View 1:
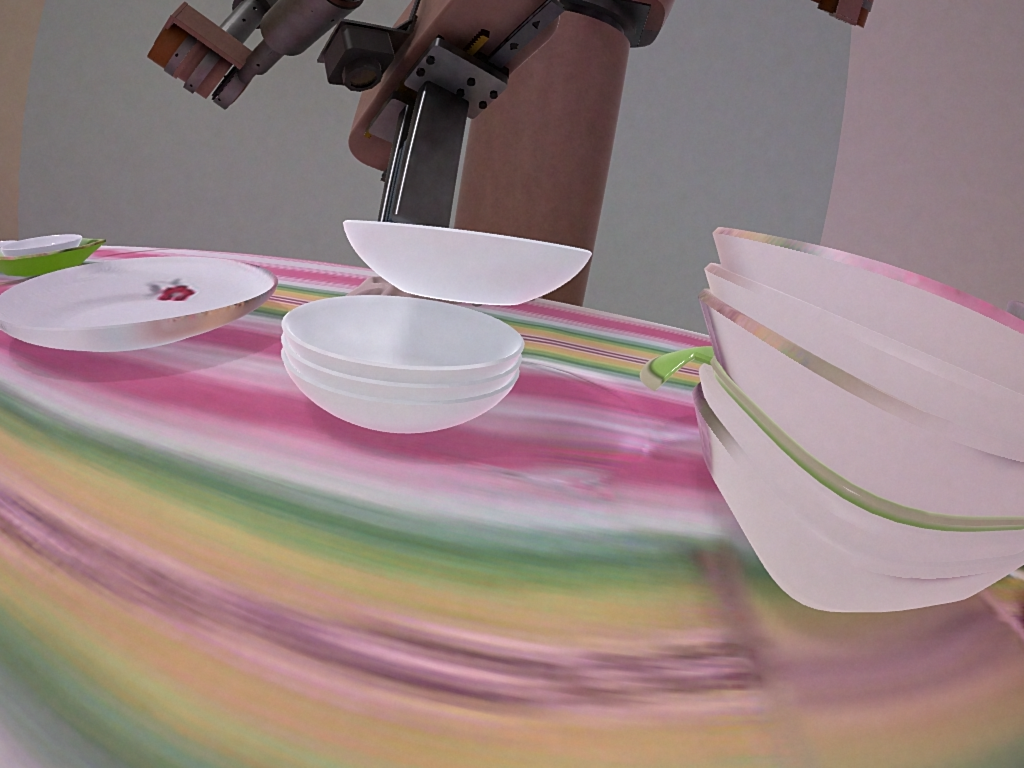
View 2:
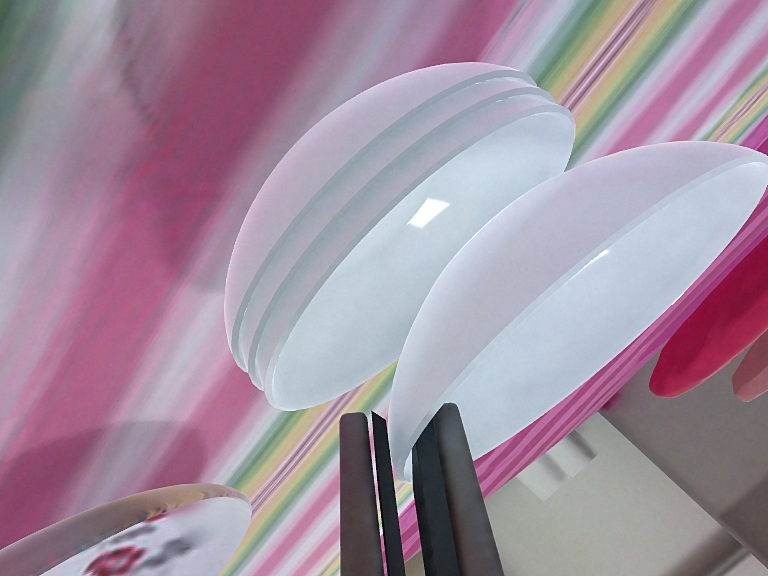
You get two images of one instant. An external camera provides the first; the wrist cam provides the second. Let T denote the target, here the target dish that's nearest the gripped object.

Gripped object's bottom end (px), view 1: (460, 294)
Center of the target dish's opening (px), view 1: (404, 324)
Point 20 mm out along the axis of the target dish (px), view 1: (410, 262)
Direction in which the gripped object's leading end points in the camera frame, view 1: [-0.14, 0.95, 0.27]
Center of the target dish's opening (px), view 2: (428, 270)
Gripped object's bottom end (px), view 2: (511, 253)
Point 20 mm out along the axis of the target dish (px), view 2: (501, 344)
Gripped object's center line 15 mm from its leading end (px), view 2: (568, 316)
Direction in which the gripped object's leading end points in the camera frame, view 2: [-0.59, -0.72, 0.36]
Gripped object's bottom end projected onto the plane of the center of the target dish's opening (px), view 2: (465, 209)
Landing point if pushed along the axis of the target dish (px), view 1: (455, 328)

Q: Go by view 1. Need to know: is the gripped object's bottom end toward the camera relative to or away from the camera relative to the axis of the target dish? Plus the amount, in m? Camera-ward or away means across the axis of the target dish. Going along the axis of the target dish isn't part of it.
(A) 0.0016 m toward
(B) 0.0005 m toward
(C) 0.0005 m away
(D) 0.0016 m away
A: D

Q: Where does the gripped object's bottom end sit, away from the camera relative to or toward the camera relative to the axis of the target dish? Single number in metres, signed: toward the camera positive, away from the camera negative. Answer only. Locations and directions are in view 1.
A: -0.0016

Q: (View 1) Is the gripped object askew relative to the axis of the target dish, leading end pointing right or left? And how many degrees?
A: Right, 0.5°

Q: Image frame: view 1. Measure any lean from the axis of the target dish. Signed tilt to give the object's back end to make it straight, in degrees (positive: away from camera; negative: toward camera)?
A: -5.4°

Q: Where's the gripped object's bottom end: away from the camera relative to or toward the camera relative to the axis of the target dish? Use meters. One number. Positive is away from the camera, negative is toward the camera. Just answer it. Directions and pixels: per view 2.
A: -0.0108

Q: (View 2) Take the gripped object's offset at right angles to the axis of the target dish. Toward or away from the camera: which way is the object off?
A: Toward the camera

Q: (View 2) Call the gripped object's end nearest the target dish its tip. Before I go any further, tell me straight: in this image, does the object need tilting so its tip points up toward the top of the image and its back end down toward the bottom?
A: No
